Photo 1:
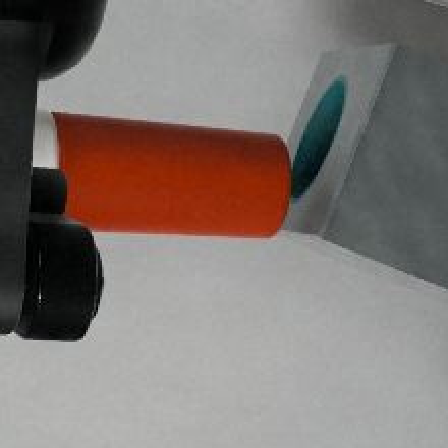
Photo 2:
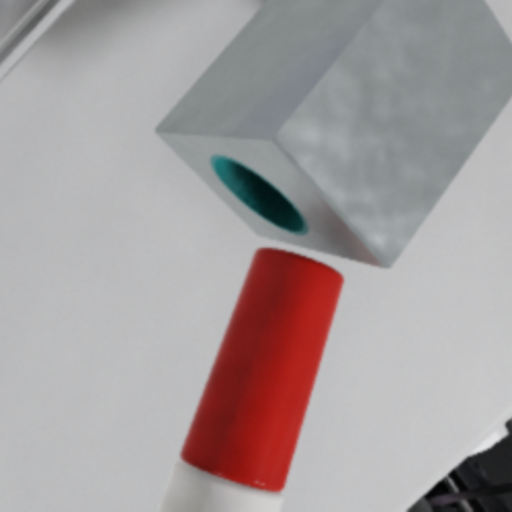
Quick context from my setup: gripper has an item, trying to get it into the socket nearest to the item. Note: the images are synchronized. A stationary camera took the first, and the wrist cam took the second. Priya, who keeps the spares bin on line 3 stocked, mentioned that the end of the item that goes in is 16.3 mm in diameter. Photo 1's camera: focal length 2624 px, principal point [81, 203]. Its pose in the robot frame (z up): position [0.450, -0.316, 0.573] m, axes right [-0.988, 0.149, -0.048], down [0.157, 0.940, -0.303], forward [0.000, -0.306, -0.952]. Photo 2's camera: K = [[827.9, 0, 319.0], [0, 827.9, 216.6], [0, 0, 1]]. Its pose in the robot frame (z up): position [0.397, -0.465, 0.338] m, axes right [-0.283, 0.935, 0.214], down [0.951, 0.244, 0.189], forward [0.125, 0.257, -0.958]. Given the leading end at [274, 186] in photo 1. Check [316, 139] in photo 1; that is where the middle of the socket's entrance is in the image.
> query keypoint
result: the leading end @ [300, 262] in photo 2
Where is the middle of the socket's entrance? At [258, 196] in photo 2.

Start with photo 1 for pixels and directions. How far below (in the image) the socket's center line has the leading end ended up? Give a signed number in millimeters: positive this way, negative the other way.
9
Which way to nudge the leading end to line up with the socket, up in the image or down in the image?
up
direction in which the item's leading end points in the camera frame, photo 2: [0.30, -0.92, 0.23]
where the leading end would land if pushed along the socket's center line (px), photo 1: [307, 200]
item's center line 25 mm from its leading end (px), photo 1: [110, 175]
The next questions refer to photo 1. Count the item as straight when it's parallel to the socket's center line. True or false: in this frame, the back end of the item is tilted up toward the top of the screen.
False
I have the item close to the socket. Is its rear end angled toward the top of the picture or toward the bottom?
Bottom
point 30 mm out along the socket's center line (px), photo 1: [132, 64]
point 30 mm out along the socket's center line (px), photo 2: [144, 339]
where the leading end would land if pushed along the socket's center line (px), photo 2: [319, 237]
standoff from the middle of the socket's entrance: 5 mm
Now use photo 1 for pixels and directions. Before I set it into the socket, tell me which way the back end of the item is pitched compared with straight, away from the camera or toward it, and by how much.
Toward the camera by 8°
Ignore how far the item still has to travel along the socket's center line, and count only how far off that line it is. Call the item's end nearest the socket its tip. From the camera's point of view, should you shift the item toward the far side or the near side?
The far side
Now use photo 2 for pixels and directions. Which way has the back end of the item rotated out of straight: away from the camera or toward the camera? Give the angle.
Away from the camera, 3°
